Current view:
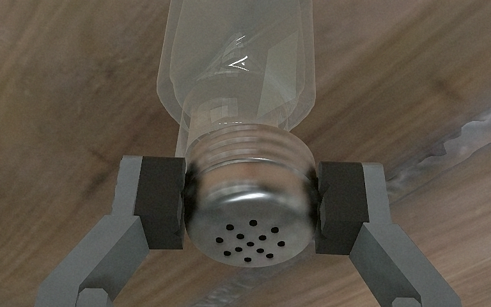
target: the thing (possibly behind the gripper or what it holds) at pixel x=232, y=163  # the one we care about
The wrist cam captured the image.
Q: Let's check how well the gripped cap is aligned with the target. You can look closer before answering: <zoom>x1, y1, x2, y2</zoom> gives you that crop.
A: <zoom>140, 10, 380, 250</zoom>
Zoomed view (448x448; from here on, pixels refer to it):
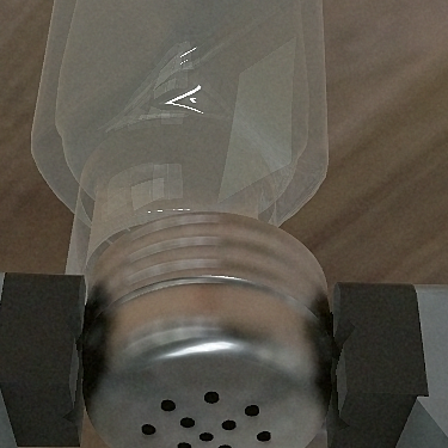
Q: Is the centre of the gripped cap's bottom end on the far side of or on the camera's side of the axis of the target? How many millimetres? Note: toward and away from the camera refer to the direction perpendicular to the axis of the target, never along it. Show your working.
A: Leading end at (207, 300), target at (172, 286)
Gap along the axis ≈ 4.6 mm
Pushed straight on, it lands at (208, 276)
Its miss has a component of 11.8 px towards the camera
Scale that way ≈ 4.94 px/mm
Offset = 11.8 / 4.94 = 2.4 mm
=> Camera's side, 2.4 mm
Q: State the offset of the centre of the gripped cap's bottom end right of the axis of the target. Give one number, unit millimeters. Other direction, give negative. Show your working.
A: Leading end at (207, 300), target at (172, 286)
Gap along the axis ≈ 4.6 mm
Pushed straight on, it lands at (208, 276)
Its miss has a component of 35.6 px right
Scale that way ≈ 7.12 px/mm
Offset = 35.6 / 7.12 = 5.0 mm
=> 5.0
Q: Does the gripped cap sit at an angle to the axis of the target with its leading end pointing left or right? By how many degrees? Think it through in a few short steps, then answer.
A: Leading end at (207, 300)
20 mm back along its center line: (206, 420)
If it were straight, that would be at (203, 420)
The difference has a component of 2.6 px right
At about 8.16 px/mm, that's 2.6 / 8.16 = 0.3 mm
Its back end leans asin(0.3 / 20) = 1° that way, so its leading end points left
=> Left, 1°
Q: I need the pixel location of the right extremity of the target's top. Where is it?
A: (279, 291)
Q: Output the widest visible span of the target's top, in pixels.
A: 212 px
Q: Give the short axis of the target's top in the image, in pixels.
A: 146 px
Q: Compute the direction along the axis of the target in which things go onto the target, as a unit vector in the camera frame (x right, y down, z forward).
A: [0.03, -0.71, 0.70]
